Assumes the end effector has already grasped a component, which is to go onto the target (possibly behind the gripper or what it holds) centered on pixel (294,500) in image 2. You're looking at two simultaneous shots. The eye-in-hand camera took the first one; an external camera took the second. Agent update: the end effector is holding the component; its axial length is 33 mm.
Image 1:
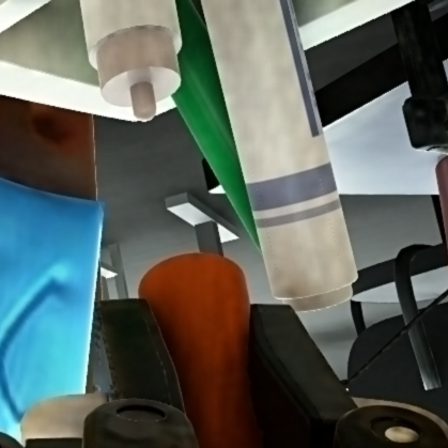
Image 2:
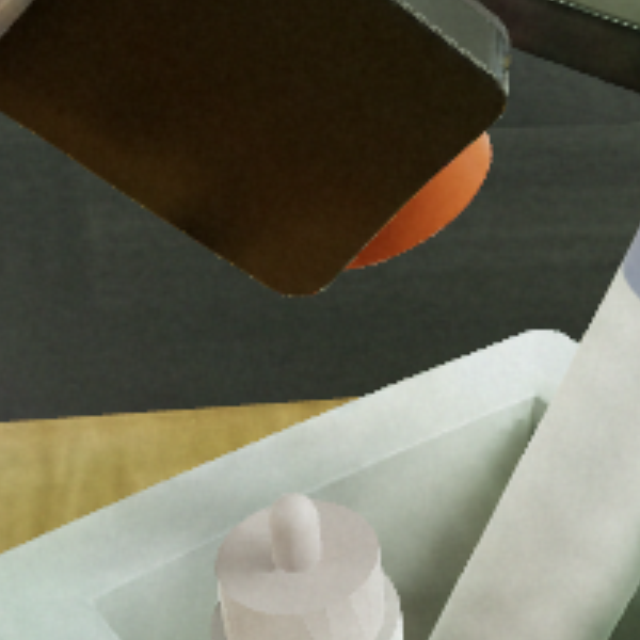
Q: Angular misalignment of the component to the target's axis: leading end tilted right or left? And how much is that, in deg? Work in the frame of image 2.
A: 28.0° right

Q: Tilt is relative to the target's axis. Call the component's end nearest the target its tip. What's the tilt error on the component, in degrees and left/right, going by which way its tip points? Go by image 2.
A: 28.0° right

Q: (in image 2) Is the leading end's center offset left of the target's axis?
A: no

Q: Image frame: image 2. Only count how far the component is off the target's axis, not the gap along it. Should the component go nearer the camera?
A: Yes

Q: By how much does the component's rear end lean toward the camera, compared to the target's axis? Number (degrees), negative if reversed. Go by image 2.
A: 5.2

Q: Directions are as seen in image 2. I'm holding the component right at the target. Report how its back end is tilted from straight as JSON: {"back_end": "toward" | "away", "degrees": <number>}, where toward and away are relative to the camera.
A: {"back_end": "toward", "degrees": 5.2}
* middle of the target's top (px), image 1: (146, 119)
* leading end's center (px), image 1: (191, 286)
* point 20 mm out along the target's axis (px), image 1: (171, 247)
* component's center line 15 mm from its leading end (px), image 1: (203, 368)
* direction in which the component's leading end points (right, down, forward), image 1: [0.01, -0.78, 0.62]
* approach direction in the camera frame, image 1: [-0.15, -0.97, 0.20]
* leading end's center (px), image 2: (384, 191)
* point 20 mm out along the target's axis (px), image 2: (307, 270)
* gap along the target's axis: 25.3 mm
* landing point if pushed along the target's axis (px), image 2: (361, 485)
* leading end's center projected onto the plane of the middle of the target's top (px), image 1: (159, 127)
